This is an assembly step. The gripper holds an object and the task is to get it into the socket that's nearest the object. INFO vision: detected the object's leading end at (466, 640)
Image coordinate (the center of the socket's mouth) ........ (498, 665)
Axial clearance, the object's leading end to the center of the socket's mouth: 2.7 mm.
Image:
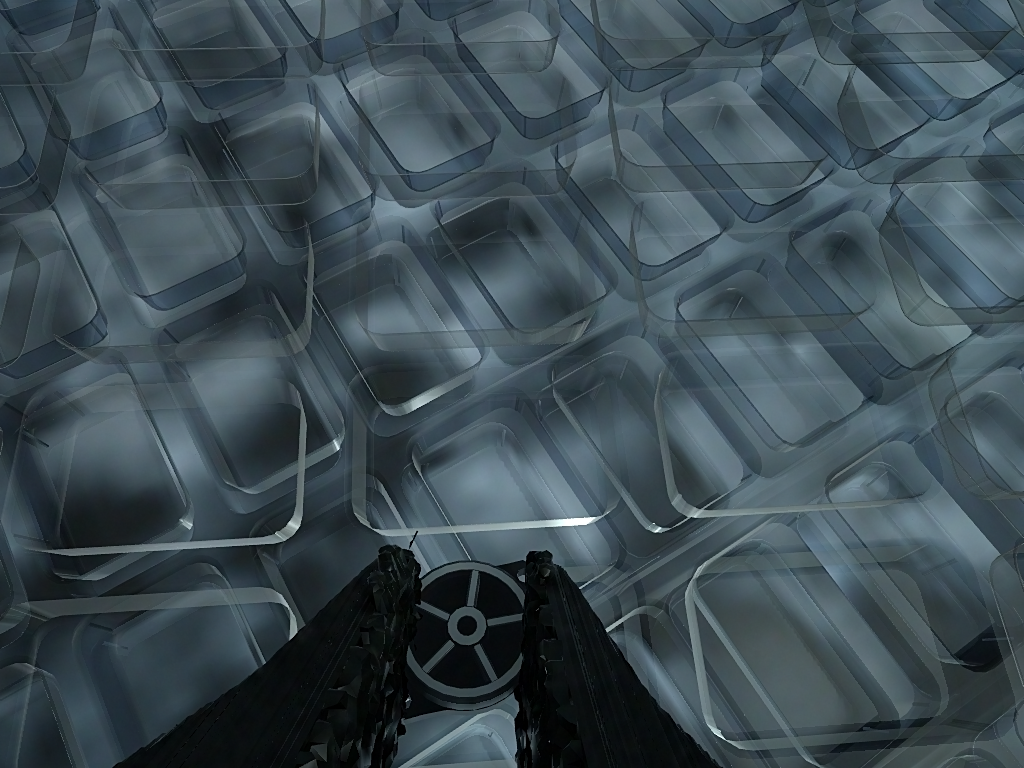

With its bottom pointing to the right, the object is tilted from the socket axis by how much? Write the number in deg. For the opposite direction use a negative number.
-1

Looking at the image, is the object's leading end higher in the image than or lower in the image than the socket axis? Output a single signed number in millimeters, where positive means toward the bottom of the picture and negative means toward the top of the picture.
-3.0

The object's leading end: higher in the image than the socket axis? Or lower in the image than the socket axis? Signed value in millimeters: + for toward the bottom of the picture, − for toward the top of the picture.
-3.0

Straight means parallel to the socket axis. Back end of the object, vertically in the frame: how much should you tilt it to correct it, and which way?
11°, down

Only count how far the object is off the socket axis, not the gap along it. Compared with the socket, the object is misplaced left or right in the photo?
Left
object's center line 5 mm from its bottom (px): (467, 629)
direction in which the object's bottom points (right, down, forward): [-0.05, 0.58, 0.81]
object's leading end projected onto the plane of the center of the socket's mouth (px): (467, 642)
